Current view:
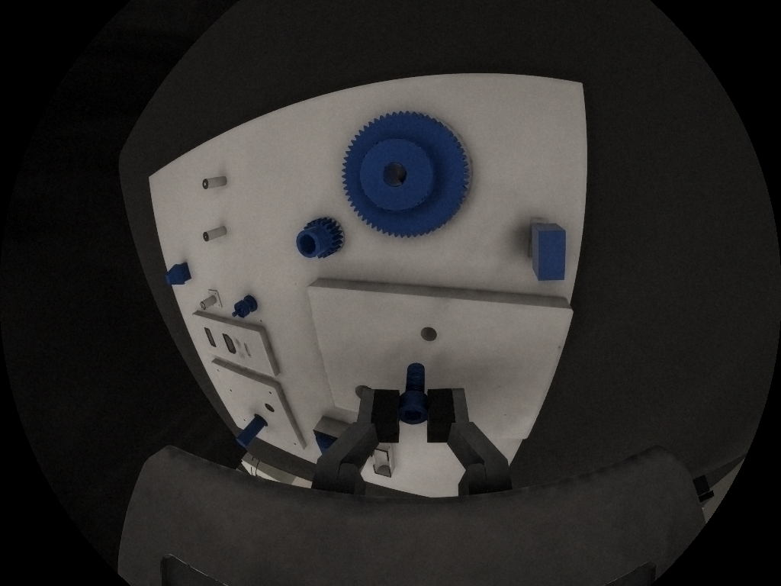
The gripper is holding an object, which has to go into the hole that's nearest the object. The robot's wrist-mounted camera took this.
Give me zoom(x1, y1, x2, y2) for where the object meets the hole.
zoom(350, 310, 470, 430)
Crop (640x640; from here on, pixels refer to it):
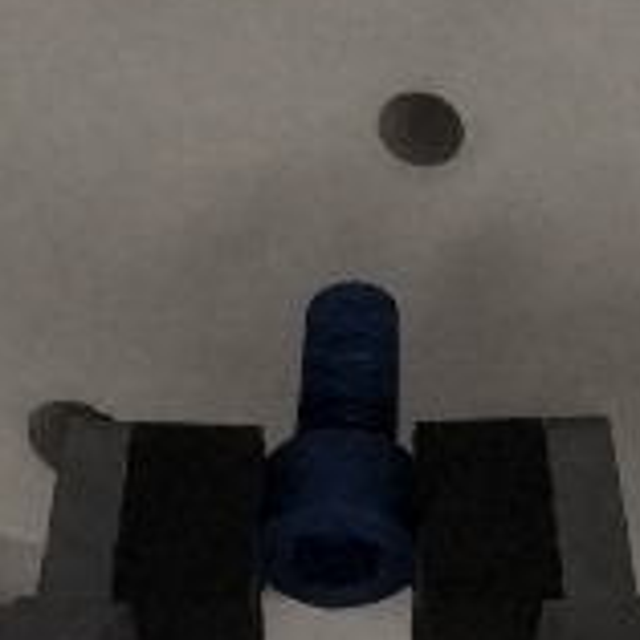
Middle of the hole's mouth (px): [420, 130]
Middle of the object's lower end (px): [352, 311]
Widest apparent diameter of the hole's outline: 87 px
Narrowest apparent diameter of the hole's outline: 71 px
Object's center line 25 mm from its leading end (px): [337, 523]
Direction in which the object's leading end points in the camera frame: [0.12, -0.42, 0.90]
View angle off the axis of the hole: 35°
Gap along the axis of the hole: 26 mm
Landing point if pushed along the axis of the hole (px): [413, 154]
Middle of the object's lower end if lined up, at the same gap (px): [359, 286]
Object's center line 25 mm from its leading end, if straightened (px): [270, 513]

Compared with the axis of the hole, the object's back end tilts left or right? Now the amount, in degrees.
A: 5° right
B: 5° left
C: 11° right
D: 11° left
C

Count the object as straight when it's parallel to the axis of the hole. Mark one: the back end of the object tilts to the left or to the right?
right

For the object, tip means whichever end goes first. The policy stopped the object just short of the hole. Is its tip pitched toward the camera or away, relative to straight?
Its tip is pitched away from the camera.

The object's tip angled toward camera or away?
away

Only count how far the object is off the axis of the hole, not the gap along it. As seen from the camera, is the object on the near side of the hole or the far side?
far
